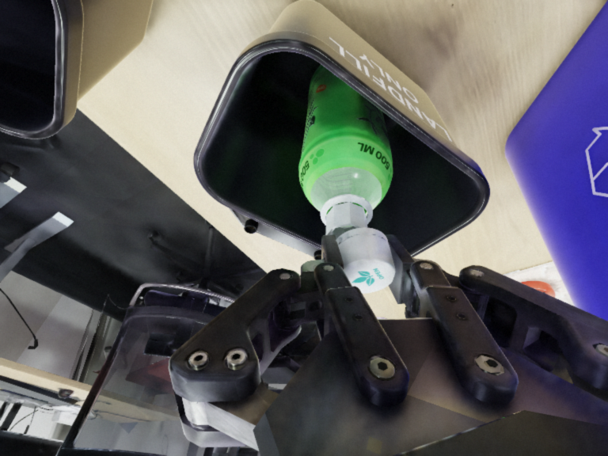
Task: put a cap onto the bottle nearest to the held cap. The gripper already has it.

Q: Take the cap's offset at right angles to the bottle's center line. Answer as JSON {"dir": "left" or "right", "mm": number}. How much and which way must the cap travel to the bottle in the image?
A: {"dir": "left", "mm": 6.7}
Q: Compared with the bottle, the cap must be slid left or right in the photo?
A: Left
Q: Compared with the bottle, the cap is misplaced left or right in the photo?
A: Right
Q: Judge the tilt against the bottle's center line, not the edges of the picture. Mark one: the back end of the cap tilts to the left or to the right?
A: right
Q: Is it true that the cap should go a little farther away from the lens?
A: Yes
